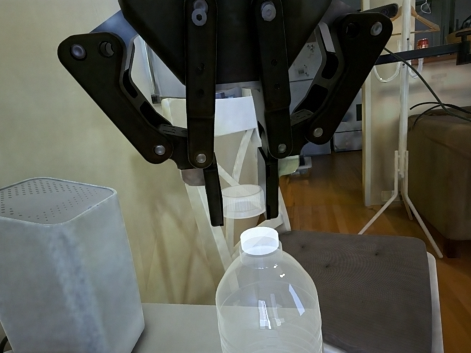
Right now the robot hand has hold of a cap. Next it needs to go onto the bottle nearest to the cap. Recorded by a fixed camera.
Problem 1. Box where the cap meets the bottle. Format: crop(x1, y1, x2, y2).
crop(190, 150, 300, 260)
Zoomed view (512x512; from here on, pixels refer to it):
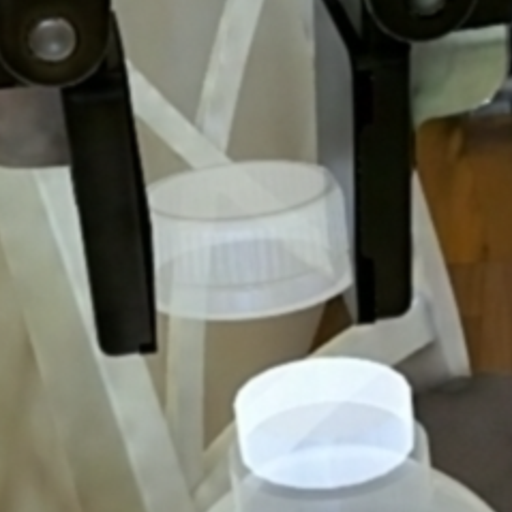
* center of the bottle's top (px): (321, 395)
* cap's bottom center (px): (246, 275)
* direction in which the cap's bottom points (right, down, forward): [0.10, 0.96, 0.24]
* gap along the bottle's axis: 15.3 mm
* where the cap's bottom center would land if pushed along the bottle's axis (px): (260, 387)
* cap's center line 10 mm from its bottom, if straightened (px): (237, 200)

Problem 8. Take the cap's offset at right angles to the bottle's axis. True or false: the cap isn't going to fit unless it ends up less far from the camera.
True

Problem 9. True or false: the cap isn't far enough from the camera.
False

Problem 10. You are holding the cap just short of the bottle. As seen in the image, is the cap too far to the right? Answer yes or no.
No

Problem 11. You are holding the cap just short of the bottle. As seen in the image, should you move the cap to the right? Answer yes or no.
Yes
